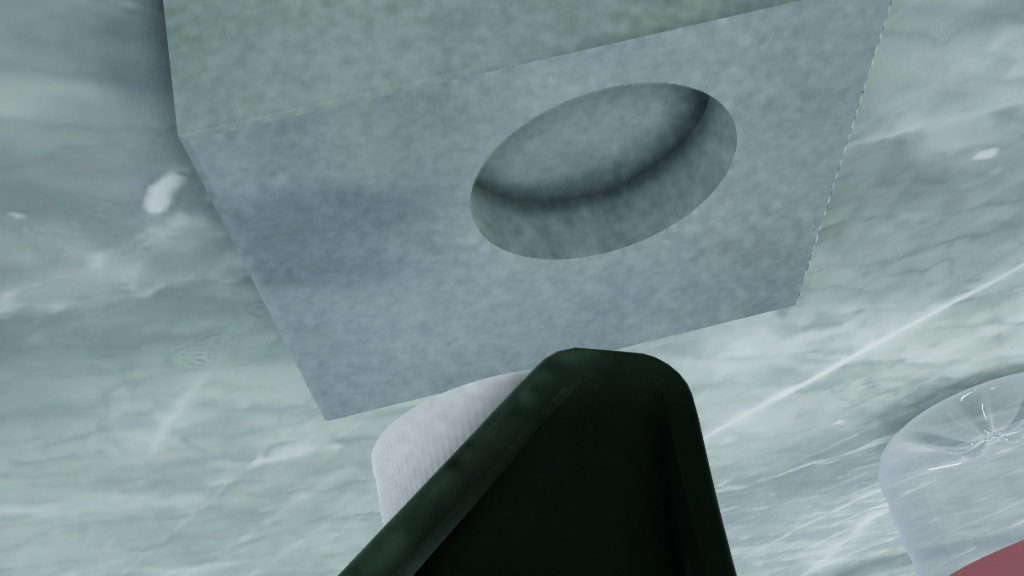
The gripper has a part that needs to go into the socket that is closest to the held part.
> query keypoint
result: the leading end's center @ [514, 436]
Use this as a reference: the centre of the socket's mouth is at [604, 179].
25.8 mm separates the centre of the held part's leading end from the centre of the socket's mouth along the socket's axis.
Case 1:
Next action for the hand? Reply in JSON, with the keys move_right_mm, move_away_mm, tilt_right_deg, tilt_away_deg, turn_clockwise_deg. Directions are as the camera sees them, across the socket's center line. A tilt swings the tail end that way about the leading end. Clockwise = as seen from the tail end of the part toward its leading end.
{"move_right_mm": 17.7, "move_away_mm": -2.6, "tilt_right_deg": 2, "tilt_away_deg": 0, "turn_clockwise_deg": 0}

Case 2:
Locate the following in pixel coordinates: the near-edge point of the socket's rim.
[587, 93]

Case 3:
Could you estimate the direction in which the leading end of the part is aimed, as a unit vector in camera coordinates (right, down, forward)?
[-0.19, -0.84, 0.51]

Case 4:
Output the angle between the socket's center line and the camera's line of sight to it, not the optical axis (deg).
56 degrees

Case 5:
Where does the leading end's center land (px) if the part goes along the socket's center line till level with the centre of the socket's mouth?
[461, 237]
